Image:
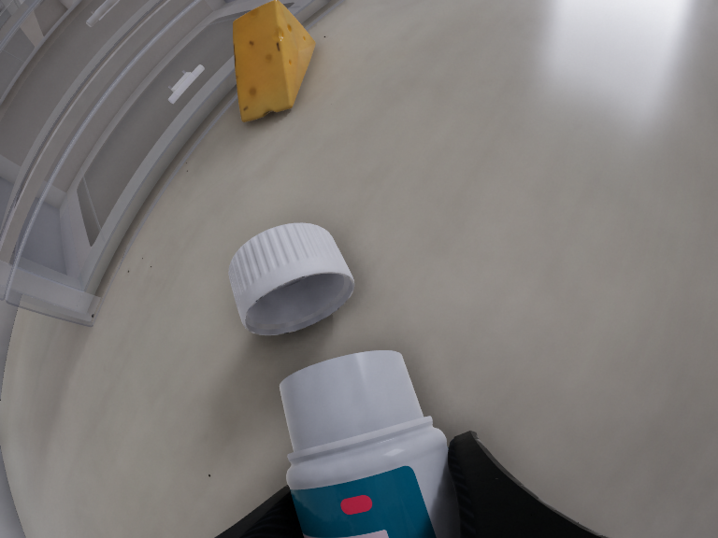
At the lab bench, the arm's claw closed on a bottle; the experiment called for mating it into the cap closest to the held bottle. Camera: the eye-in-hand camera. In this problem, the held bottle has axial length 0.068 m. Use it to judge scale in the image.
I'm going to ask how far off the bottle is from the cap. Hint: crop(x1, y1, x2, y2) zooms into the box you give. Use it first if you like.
crop(90, 108, 520, 538)
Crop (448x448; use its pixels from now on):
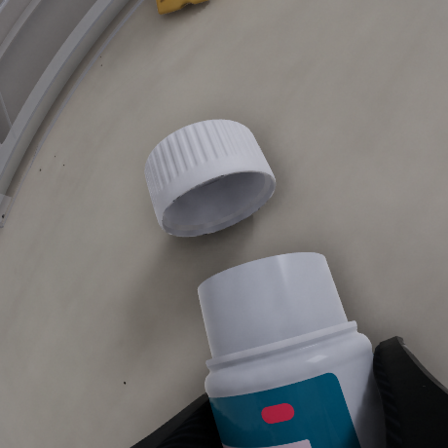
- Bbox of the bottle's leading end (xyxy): [197, 252, 325, 298]
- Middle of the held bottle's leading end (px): [262, 279]
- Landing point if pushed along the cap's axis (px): [223, 191]
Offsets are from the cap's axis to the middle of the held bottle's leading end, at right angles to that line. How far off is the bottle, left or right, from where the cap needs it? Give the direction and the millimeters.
2.8 mm right
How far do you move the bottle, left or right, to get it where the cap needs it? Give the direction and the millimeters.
2.8 mm left
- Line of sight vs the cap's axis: 66°
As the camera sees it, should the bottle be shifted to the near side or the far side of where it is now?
the far side
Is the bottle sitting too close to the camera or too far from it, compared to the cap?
Too close
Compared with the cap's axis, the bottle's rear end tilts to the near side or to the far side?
Near side
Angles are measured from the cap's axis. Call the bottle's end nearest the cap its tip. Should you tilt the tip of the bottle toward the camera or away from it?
toward
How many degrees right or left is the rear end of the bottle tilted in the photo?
9° left.
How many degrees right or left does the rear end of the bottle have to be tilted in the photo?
9° right.
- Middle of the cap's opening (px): [219, 207]
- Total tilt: 10°
